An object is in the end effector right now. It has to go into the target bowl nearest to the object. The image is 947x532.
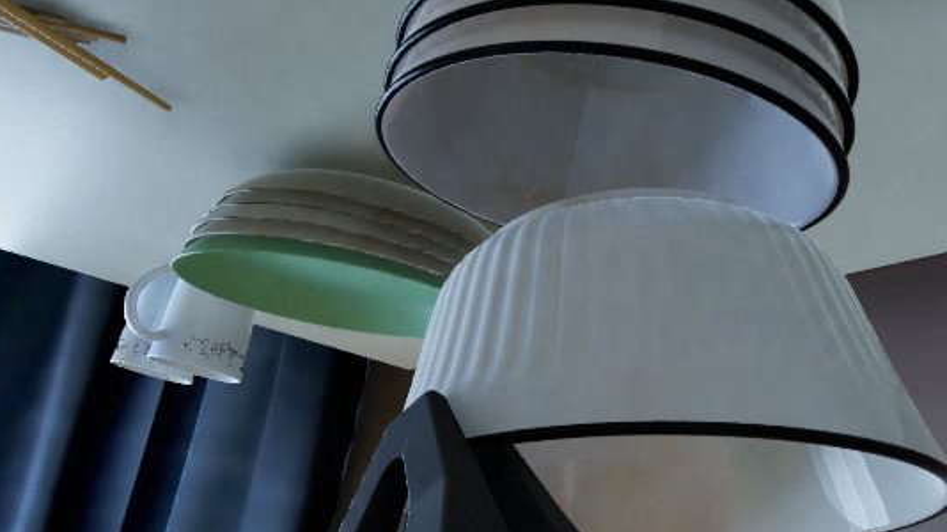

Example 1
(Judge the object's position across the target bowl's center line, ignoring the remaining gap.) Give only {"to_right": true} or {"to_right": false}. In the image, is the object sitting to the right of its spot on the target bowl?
{"to_right": true}
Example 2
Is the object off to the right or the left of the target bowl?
It's off to the right.
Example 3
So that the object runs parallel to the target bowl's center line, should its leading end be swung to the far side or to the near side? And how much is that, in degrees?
near side, 9°
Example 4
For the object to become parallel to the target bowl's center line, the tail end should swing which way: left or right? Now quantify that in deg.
left, 12°
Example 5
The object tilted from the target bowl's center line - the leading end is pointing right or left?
left
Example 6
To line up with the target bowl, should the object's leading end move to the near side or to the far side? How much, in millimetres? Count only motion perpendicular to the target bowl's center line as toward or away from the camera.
near side, 2.4 mm
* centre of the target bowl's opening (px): [591, 173]
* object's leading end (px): [625, 266]
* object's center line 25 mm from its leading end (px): [632, 363]
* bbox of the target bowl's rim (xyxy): [385, 55, 831, 251]
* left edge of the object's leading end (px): [476, 267]
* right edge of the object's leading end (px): [782, 264]
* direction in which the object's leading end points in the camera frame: [0.06, -0.89, 0.46]
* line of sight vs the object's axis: 63°
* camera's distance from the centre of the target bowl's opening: 21.8 cm
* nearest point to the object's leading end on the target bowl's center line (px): [576, 254]
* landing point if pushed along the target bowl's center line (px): [639, 184]
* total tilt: 15°
